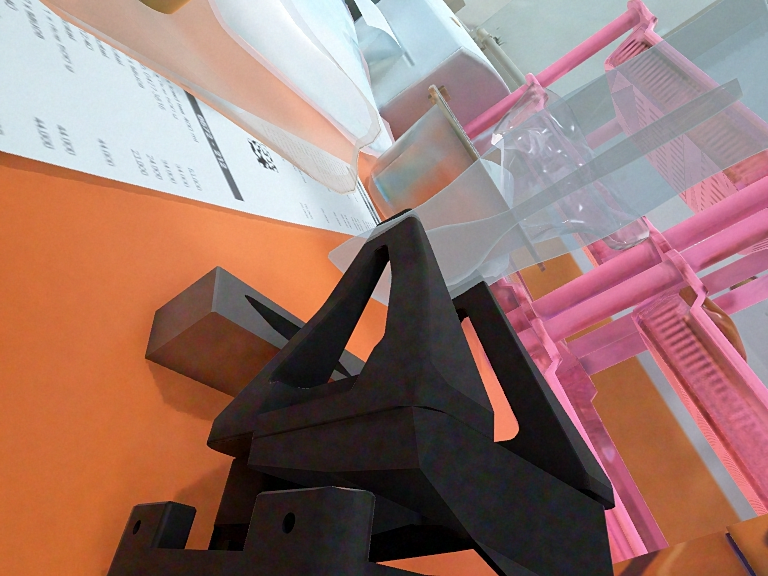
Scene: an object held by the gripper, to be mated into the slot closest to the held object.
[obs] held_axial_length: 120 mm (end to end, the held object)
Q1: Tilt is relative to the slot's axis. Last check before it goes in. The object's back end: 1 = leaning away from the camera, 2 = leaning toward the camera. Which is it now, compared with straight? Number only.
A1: 2

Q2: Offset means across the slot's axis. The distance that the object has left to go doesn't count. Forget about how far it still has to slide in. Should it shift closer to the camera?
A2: Yes

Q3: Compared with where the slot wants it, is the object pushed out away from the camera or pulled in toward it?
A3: Pushed out

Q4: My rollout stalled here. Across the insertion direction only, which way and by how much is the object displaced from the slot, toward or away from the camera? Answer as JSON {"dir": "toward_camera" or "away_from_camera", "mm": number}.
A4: {"dir": "away_from_camera", "mm": 19.3}
